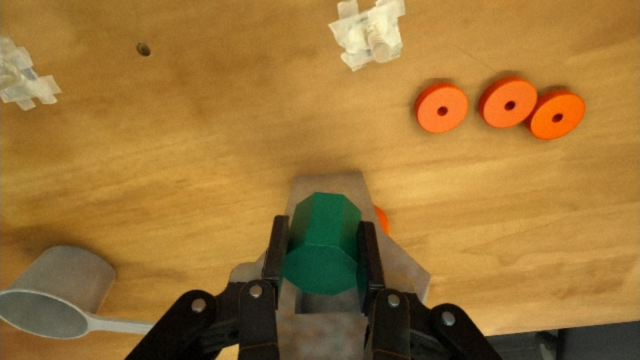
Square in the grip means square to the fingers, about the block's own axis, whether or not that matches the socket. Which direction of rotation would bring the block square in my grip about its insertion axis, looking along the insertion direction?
Counterclockwise

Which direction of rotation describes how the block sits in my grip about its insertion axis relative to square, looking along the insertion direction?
Clockwise

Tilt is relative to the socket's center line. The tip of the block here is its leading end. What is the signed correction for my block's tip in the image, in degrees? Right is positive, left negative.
7°

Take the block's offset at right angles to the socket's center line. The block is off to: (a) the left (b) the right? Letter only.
a

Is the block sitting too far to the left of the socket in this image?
Yes

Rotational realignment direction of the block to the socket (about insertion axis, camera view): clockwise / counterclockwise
counterclockwise

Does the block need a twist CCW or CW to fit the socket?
It needs a 6° twist CCW.

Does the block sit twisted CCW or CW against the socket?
It sits twisted 6° CW.
